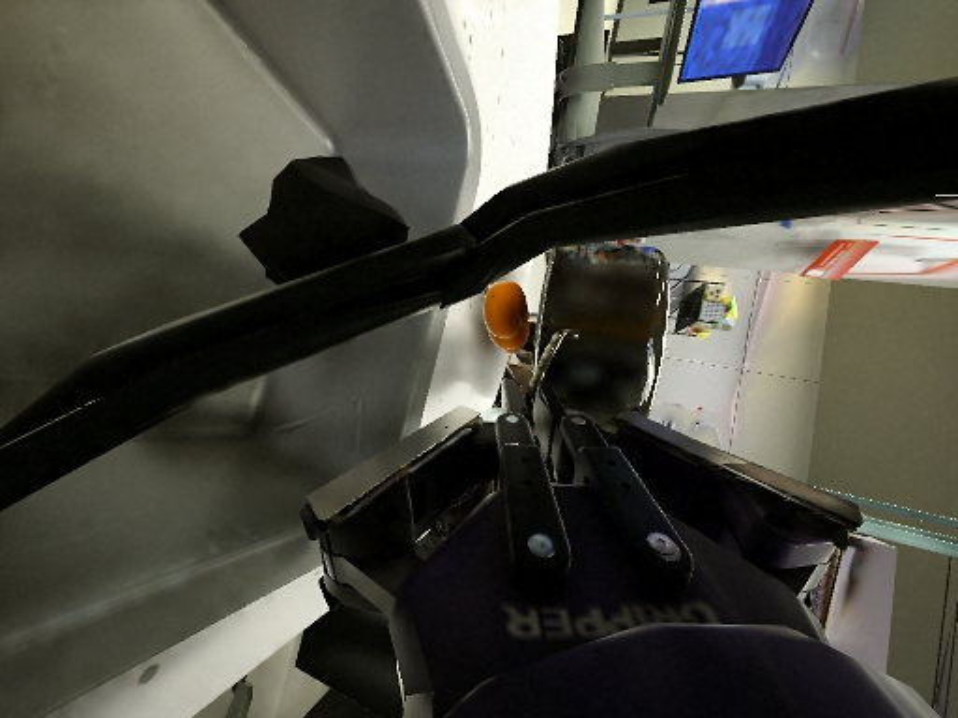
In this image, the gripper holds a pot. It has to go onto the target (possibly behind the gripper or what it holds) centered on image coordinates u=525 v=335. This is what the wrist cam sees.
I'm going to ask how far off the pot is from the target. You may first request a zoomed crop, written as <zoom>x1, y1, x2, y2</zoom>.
<zoom>420, 170, 690, 440</zoom>
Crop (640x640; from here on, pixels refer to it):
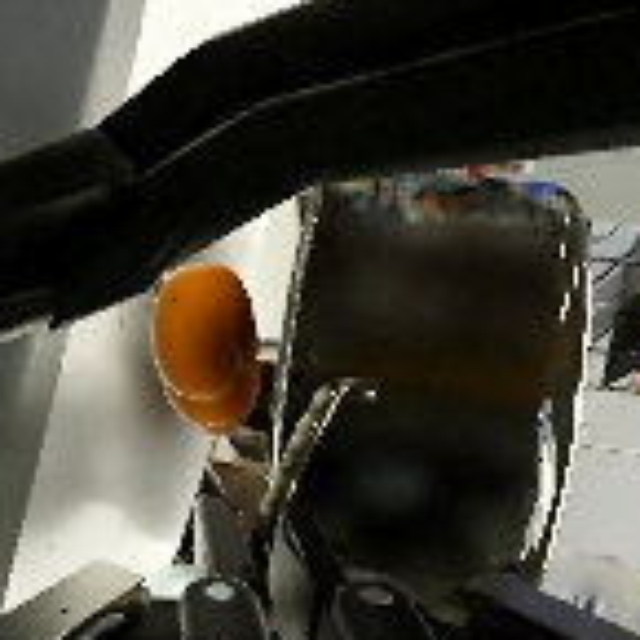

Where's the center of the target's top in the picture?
(250, 394)

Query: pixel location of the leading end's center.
(312, 395)

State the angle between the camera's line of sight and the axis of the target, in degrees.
79

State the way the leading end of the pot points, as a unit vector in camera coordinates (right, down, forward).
[-0.94, -0.13, 0.32]

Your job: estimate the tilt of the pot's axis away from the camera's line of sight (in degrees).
83

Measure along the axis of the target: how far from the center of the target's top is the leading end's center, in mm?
17.4 mm

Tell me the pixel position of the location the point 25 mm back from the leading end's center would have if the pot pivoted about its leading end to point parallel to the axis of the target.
(402, 409)

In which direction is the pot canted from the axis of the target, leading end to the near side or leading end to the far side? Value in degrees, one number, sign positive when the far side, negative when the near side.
1

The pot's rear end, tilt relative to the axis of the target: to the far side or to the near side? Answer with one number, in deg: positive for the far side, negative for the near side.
-1

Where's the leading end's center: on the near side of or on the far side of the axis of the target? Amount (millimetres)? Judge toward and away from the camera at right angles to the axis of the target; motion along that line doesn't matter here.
Unclear from this view: somewhere between 4.0 mm to the near side and 24.0 mm to the far side. I'd look again from closer, or from another side.

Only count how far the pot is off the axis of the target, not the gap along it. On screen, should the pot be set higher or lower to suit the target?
lower

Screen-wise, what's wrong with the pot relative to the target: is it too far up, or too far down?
It's too far up on the screen.

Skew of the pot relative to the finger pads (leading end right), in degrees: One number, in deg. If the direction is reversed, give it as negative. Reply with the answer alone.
-68
